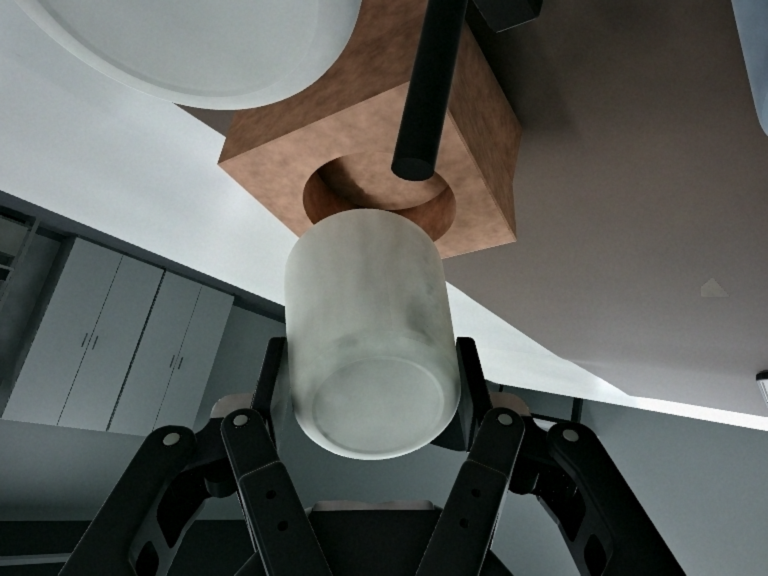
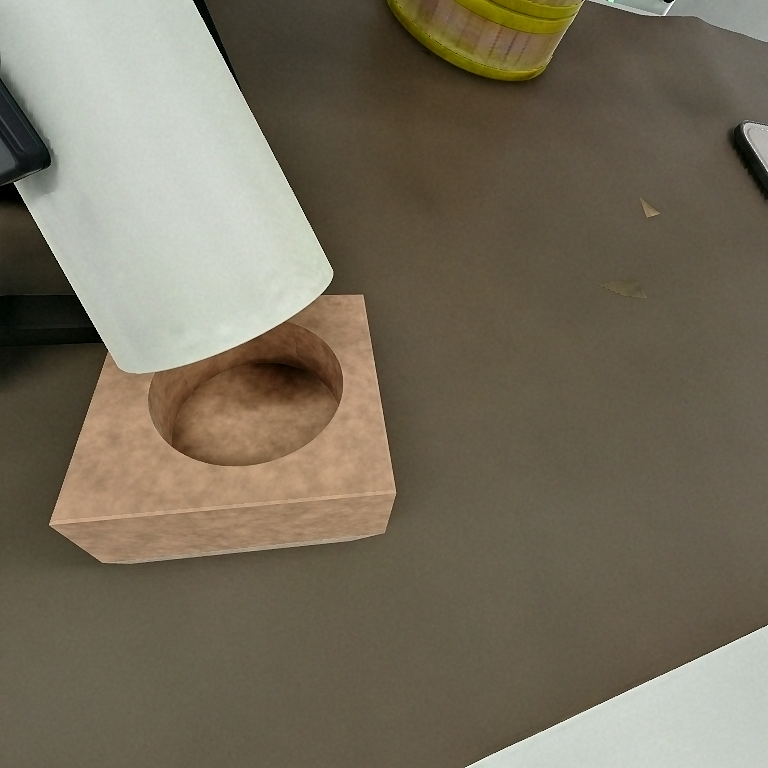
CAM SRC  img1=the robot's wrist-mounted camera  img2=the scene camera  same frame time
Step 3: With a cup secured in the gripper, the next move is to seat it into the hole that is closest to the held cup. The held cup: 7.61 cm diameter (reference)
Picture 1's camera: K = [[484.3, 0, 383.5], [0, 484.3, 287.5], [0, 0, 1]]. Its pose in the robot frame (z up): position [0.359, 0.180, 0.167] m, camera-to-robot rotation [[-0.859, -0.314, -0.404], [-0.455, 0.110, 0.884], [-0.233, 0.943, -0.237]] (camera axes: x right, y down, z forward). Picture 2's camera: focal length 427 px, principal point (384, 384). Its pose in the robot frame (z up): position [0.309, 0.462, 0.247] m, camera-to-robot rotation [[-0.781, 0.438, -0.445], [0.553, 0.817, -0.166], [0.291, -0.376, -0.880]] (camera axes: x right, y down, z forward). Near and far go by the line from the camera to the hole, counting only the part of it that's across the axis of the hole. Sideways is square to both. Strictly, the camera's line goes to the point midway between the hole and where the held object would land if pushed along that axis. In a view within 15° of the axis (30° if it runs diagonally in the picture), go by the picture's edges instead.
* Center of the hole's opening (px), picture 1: (379, 209)
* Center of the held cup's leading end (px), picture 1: (364, 283)
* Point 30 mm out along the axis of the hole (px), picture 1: (374, 257)
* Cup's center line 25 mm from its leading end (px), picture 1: (367, 312)
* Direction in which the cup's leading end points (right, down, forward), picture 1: [-0.09, -0.51, 0.85]
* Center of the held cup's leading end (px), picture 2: (229, 310)
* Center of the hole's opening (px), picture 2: (249, 382)
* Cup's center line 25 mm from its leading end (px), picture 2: (190, 238)
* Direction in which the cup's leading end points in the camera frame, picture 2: [0.30, 0.81, 0.51]
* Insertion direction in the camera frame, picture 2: [-0.10, 0.62, 0.78]
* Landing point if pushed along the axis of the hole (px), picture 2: (248, 389)
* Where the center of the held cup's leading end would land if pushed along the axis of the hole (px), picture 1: (372, 211)
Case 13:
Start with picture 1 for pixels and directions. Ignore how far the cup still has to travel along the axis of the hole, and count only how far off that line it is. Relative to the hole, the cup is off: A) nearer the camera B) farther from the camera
B
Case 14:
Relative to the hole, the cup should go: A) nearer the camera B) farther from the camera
A
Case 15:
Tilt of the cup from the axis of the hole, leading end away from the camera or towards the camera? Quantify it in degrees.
29.1° away
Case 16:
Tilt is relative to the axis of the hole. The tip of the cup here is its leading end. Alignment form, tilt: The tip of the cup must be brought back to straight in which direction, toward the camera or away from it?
The tip must be brought back 29.1° toward the camera.
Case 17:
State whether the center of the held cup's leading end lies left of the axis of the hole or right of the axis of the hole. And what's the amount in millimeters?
3.3 mm left
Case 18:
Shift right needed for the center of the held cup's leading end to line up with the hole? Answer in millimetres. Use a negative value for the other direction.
3.3
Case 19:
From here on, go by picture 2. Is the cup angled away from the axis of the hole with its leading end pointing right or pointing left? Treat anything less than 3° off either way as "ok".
Right
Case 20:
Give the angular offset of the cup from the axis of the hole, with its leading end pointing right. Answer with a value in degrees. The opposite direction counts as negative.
14.2
